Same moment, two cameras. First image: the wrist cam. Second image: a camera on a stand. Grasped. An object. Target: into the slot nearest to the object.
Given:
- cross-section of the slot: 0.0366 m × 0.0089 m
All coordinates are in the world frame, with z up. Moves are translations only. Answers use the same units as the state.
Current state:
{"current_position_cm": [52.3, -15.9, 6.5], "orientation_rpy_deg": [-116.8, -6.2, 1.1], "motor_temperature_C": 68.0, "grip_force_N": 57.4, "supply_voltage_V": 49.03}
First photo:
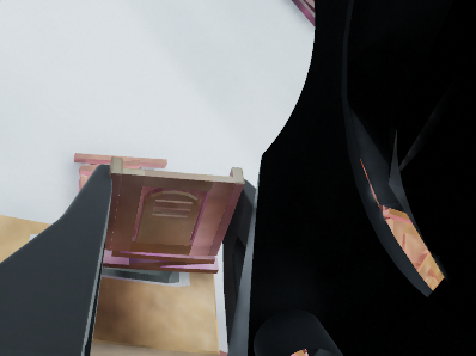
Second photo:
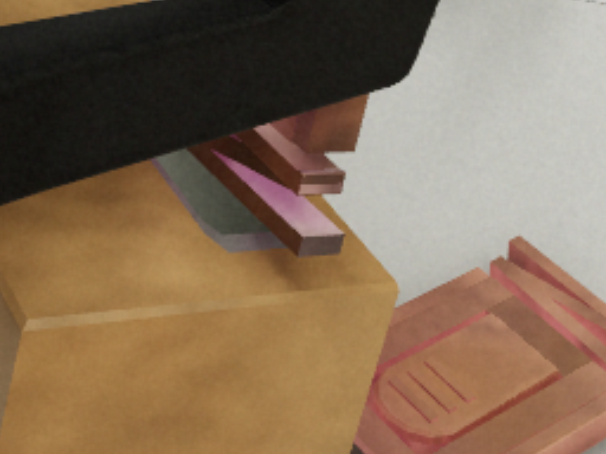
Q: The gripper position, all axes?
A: [52.3, -15.9, 6.5]
